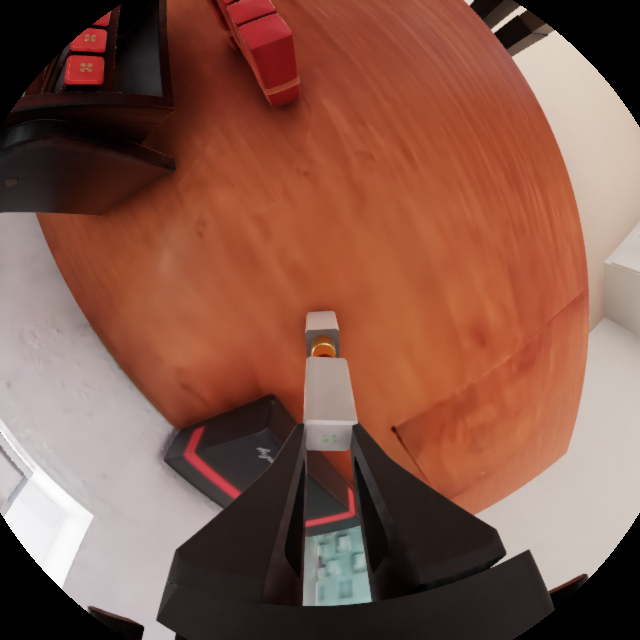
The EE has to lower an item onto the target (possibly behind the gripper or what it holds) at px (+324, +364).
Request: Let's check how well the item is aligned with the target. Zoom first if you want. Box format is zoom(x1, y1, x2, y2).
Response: zoom(250, 350, 370, 470)
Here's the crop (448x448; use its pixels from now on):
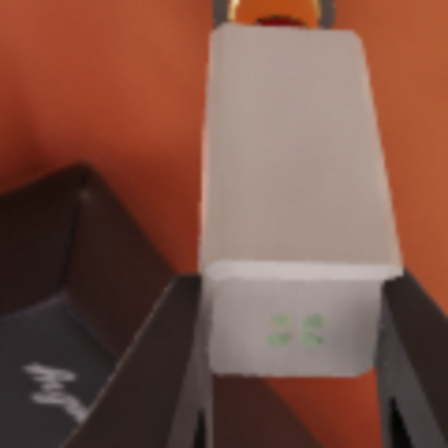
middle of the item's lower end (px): [280, 86]
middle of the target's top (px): [277, 53]
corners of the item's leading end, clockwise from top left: [211, 22], [364, 31], [342, 142], [202, 135]
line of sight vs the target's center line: 32°
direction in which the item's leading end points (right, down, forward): [-0.02, -0.47, 0.88]
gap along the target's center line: 5.4 mm
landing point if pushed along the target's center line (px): [279, 66]
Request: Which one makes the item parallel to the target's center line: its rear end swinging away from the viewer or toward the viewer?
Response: toward
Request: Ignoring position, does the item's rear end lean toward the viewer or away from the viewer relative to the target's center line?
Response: away
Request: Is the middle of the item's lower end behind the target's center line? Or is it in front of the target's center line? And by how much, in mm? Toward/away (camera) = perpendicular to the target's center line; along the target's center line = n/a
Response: behind, 2.4 mm
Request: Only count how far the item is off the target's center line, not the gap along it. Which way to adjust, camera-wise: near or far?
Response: Near.
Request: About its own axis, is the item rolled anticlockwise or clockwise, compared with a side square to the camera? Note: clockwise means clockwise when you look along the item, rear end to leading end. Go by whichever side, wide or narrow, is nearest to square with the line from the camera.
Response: clockwise
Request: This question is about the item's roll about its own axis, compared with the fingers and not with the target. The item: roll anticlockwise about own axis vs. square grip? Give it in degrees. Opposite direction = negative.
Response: -8
